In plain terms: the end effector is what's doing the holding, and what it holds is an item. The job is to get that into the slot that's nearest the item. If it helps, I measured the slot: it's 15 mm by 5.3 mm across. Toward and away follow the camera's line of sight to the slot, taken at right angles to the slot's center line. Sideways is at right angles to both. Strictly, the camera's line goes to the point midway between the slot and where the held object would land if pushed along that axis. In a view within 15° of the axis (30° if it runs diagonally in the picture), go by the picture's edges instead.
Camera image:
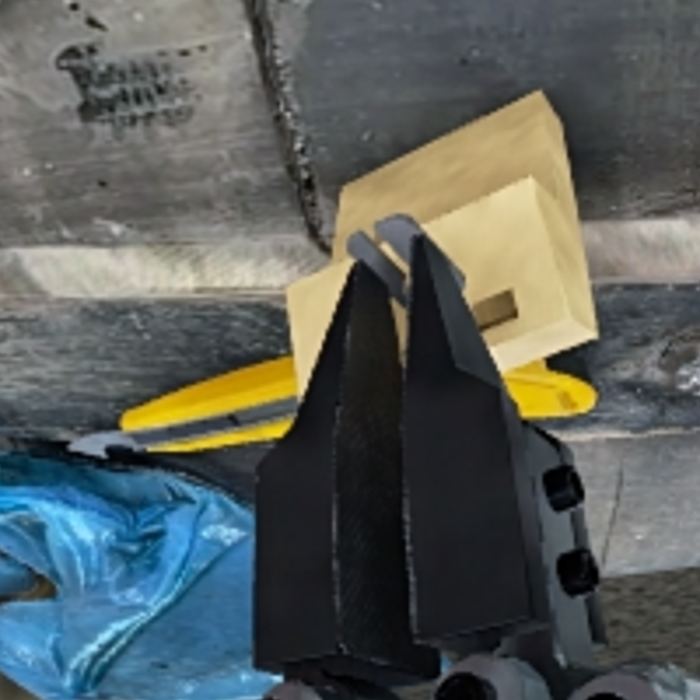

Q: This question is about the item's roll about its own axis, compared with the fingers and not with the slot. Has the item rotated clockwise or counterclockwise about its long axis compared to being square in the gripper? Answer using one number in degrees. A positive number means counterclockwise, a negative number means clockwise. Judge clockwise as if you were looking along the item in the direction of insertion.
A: -1
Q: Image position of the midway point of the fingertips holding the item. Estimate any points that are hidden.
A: [398, 244]
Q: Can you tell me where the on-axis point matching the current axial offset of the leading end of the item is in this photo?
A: [442, 300]
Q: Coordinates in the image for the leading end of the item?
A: [440, 299]
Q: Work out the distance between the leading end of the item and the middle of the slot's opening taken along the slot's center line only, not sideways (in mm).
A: 11.3
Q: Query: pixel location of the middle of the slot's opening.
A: [475, 318]
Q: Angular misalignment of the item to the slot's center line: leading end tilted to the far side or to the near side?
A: Near side
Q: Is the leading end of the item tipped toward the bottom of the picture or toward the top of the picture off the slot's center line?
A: Down
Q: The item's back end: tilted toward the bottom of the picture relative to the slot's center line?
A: No
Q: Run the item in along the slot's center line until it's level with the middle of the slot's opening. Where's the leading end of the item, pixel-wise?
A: [473, 317]
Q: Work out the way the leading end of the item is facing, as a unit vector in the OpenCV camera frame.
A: [0.51, 0.62, 0.59]
